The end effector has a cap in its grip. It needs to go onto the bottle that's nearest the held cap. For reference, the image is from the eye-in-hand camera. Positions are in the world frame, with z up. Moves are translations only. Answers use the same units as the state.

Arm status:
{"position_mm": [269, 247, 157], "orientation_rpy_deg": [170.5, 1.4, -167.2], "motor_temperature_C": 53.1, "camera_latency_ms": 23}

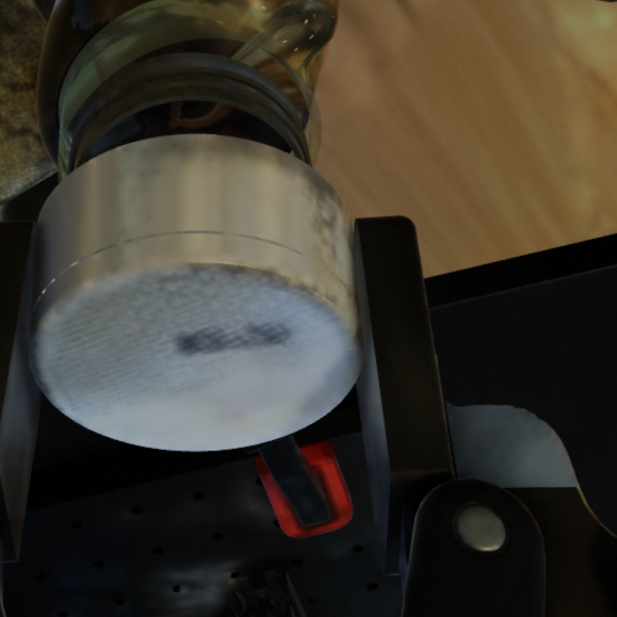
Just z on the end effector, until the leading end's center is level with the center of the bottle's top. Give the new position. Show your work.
Now at [269, 247, 157]
Move by [0, 0, -13]
x: 269 + 0 = 269
y: 247 + 0 = 247
z: 157 - 13 = 144
So: [269, 247, 144]
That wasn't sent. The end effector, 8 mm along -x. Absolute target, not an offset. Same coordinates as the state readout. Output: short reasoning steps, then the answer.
Now at [269, 247, 157]
Move by [-8, 0, 0]
x: 269 - 8 = 261
y: 247 + 0 = 247
z: 157 + 0 = 157
So: [261, 247, 157]
